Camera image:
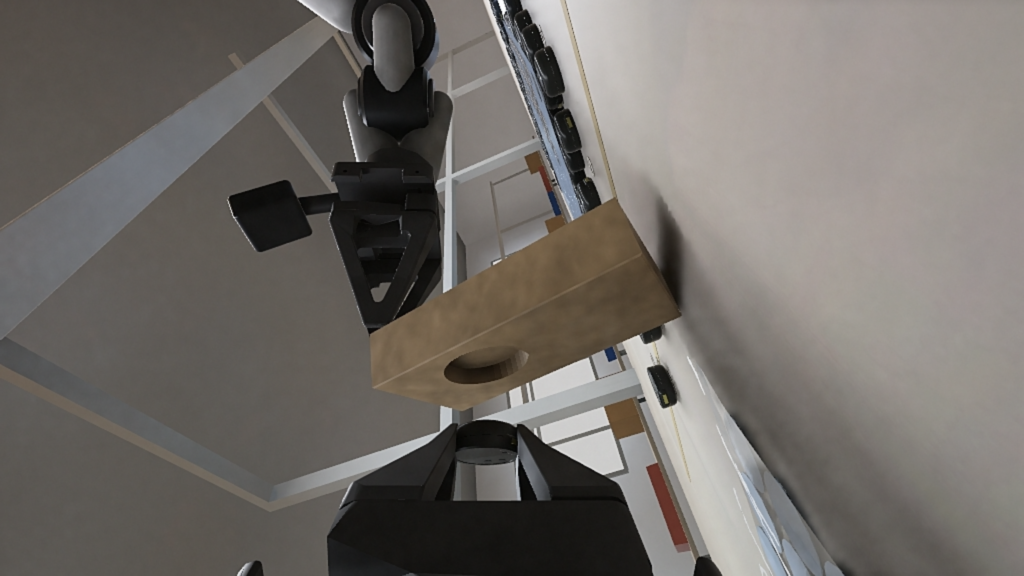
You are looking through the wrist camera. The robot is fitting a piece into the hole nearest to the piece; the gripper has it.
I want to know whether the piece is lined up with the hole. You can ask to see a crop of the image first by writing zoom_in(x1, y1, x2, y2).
zoom_in(400, 330, 580, 510)
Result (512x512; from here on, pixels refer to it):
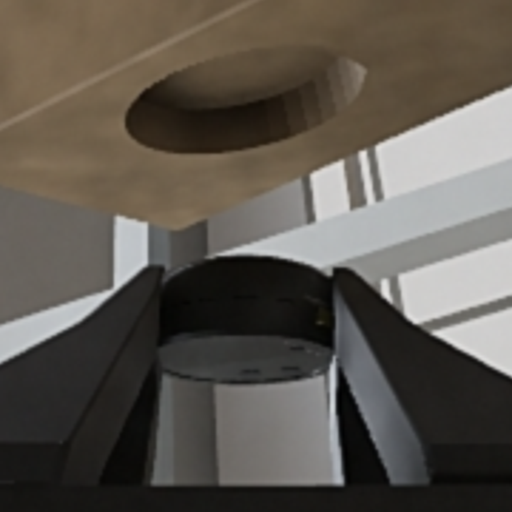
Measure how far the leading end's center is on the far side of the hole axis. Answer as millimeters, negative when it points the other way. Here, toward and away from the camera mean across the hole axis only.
20
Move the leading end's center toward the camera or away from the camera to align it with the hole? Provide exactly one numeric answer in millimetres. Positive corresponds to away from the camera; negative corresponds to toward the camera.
-20
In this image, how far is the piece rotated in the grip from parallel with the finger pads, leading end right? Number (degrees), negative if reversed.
-1
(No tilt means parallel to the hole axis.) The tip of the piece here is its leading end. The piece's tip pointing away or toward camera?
away
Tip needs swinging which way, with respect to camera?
Toward the camera.
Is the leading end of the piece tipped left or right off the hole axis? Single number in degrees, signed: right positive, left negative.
11
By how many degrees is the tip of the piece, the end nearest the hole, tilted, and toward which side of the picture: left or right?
11° to the right
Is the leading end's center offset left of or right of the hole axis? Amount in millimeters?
Left, 5 mm
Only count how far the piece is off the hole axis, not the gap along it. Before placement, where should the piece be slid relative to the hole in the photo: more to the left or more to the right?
It should be slid more to the right.
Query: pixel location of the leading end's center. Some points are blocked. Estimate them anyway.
(244, 273)
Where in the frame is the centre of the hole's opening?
(247, 103)
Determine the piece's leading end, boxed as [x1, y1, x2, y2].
[158, 245, 329, 298]
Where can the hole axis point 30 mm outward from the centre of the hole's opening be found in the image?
(288, 312)
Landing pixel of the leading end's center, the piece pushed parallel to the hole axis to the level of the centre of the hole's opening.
(224, 160)
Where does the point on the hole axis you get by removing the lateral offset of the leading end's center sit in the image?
(271, 224)
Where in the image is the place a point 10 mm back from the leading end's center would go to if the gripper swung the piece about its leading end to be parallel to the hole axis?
(257, 341)
